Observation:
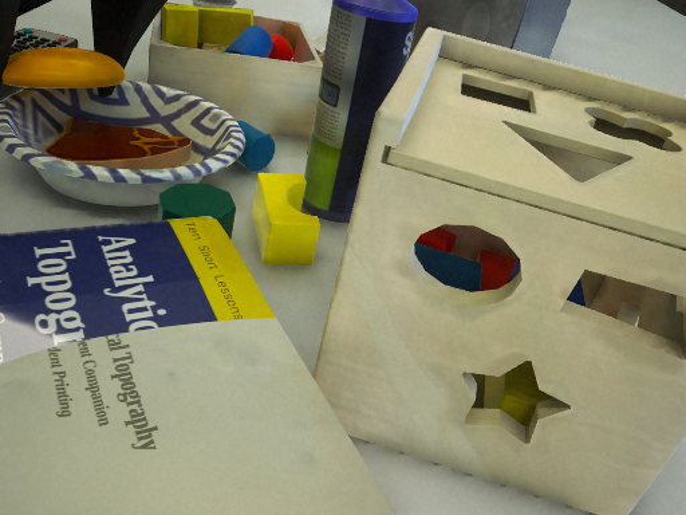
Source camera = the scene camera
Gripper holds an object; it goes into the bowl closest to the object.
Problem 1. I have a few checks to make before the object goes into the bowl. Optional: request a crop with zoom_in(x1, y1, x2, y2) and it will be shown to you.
zoom_in(0, 0, 350, 350)
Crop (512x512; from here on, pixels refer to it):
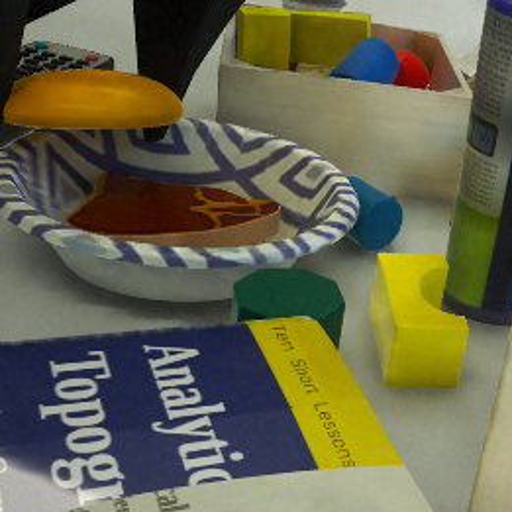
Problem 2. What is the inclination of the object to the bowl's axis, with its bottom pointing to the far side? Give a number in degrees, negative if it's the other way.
-15
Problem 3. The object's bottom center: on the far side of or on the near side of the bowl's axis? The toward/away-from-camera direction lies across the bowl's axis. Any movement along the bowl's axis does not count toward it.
Far side
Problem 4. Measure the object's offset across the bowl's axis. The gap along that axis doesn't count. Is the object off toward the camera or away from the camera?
away from the camera
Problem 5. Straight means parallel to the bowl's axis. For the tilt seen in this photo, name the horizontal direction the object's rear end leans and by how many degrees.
Left, 4°
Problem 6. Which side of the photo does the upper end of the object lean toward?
The left.
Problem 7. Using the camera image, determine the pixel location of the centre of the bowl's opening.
(182, 176)
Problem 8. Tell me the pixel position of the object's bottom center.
(92, 121)
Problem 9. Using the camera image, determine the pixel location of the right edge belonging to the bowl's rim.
(337, 185)
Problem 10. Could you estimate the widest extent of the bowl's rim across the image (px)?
328 px
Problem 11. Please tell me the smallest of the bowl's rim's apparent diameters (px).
125 px
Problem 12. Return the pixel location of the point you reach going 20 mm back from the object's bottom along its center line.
(87, 73)
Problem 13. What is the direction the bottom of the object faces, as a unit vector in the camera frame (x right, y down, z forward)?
[-0.04, 0.94, 0.35]
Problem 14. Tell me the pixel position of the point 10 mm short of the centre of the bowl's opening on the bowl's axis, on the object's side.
(183, 154)
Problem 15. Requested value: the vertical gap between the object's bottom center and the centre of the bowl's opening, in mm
12 mm
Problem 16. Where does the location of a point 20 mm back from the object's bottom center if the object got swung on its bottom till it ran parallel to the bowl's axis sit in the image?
(91, 75)
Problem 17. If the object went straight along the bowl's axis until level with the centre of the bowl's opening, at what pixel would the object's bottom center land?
(94, 148)
